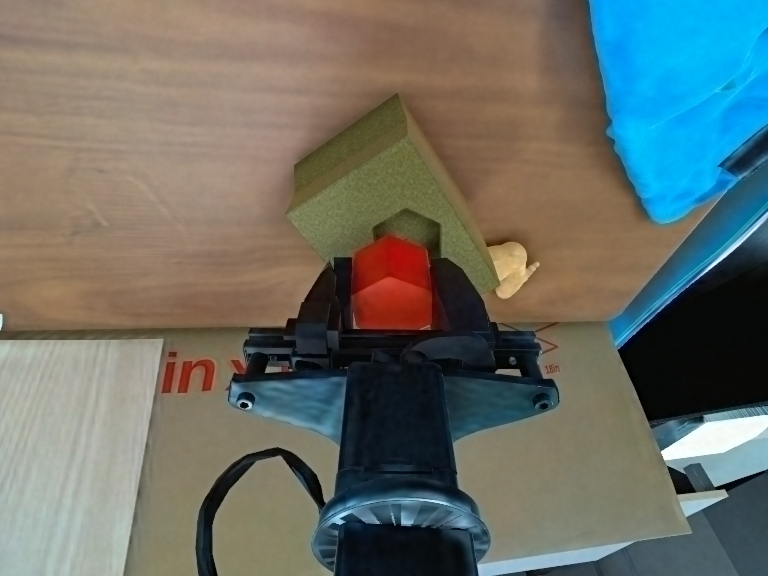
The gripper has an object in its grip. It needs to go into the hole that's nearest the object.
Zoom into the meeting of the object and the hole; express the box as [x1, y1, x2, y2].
[300, 180, 500, 380]
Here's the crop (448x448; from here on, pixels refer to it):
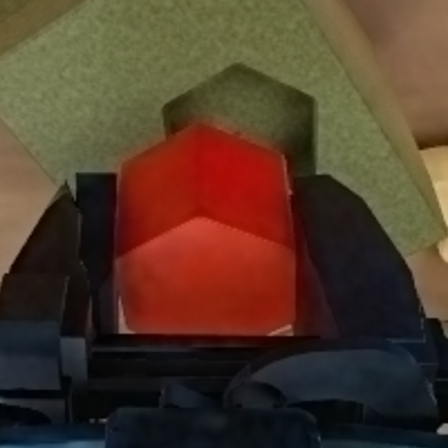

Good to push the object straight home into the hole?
No. Swing the object's rear end 8° towards the camera, pivoting on its leading end. Shift the object 7.2 mm right. Then push it straight in.

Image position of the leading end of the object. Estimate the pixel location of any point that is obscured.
[204, 194]

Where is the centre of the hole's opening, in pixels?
[240, 141]

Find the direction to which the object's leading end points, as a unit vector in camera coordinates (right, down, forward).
[0.00, -0.68, 0.74]

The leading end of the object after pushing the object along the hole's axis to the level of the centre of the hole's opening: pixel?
[206, 142]
